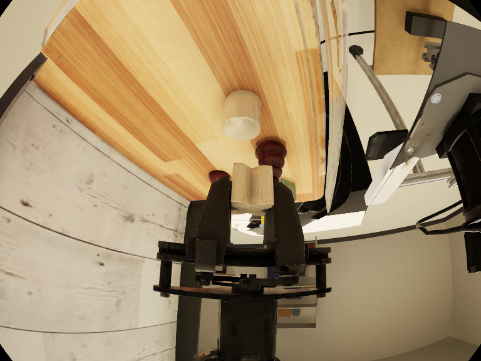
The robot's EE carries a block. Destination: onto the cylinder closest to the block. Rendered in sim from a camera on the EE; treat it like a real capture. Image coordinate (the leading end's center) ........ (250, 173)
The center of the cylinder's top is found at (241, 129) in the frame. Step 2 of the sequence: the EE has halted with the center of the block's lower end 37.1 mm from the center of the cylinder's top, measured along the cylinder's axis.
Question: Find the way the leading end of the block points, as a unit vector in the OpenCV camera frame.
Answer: [0.03, -0.90, 0.44]
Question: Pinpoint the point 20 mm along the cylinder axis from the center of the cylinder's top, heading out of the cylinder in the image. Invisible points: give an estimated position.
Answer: (240, 151)
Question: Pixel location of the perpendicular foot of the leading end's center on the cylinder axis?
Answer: (239, 173)
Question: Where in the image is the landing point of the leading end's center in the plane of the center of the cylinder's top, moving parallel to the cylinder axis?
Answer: (250, 129)
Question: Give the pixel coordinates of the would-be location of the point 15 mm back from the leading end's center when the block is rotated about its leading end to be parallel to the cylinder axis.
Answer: (249, 195)
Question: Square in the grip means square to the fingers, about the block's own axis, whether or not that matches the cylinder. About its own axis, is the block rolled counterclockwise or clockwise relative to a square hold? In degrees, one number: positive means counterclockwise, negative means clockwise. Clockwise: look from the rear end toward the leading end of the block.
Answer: +1
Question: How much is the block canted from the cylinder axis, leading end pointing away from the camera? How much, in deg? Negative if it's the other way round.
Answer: 0
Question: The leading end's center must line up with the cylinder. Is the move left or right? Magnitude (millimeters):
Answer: 6 mm left
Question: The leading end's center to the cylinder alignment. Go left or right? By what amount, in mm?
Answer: 6 mm left
